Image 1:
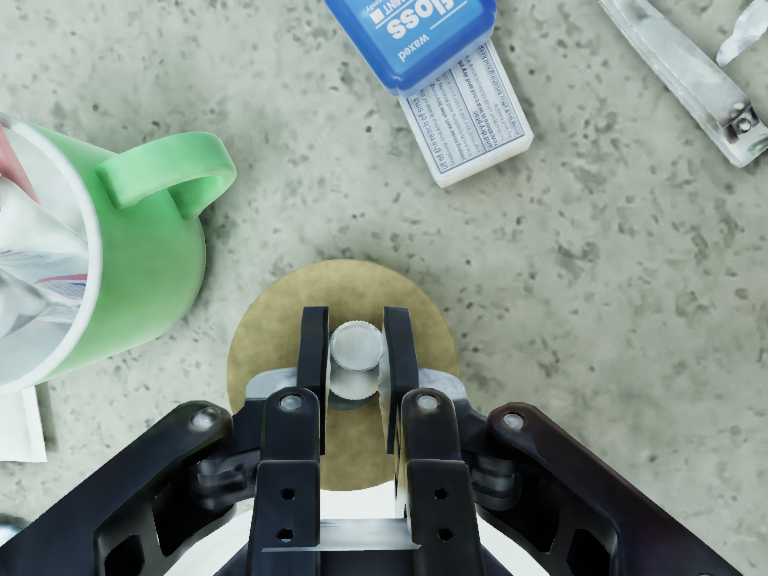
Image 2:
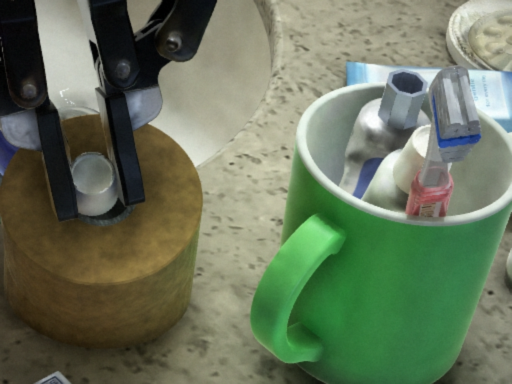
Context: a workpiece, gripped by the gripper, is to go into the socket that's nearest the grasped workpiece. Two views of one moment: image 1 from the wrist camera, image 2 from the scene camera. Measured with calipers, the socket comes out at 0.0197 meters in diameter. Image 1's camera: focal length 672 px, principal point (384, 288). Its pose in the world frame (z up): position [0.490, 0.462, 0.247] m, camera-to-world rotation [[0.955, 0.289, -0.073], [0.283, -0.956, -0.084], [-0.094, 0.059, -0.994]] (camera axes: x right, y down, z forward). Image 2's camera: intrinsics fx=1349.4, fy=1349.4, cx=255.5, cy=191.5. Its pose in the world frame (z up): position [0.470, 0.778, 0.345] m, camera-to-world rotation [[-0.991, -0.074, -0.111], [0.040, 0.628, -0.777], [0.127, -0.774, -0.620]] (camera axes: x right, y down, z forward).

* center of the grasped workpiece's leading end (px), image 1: (354, 370)
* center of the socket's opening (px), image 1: (343, 370)
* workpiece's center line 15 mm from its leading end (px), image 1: (356, 352)
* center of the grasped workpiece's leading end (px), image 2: (91, 191)
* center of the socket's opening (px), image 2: (101, 195)
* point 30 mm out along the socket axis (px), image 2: (102, 146)
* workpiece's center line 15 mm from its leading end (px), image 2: (92, 175)
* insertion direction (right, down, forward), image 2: [-0.10, 0.53, 0.84]
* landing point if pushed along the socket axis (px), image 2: (92, 196)
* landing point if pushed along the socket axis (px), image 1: (354, 372)
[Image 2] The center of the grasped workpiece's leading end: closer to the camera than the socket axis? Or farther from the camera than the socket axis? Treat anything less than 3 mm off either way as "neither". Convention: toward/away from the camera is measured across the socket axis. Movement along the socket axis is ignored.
neither
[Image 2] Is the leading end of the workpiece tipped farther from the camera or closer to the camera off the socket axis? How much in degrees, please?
farther, 13 deg
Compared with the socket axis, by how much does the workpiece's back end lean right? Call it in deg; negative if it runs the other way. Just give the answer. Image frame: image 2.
1
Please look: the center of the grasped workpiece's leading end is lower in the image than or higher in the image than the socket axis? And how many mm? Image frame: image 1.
lower, 0.6 mm
